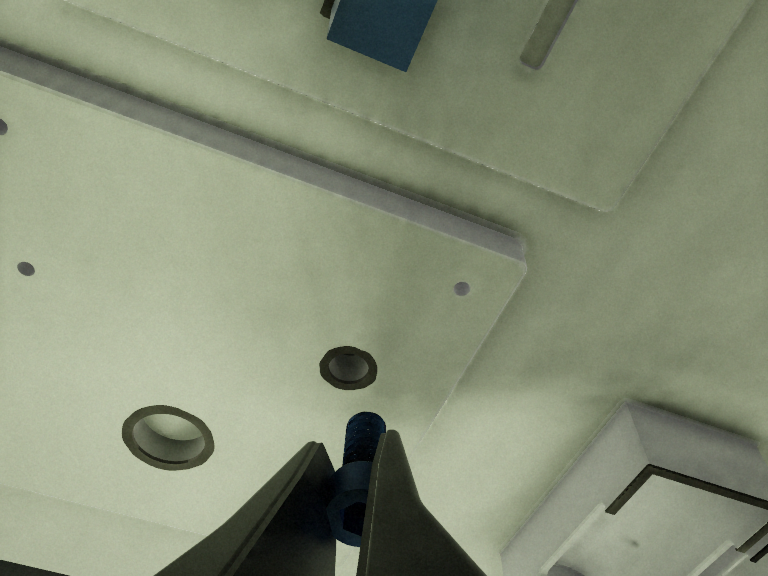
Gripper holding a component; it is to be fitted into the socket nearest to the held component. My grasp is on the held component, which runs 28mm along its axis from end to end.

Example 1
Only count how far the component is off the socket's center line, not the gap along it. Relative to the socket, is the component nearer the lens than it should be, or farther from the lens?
Farther
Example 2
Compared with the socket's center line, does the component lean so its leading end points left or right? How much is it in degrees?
Right, 1°
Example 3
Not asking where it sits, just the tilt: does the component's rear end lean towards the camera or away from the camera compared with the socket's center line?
Towards
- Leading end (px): x=366, y=426
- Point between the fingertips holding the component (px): x=353, y=450
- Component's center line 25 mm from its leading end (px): x=361, y=506
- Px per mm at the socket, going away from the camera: 3.4
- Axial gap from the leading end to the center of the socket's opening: 12 mm
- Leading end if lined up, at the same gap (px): x=345, y=408
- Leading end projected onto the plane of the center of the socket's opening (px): x=368, y=387
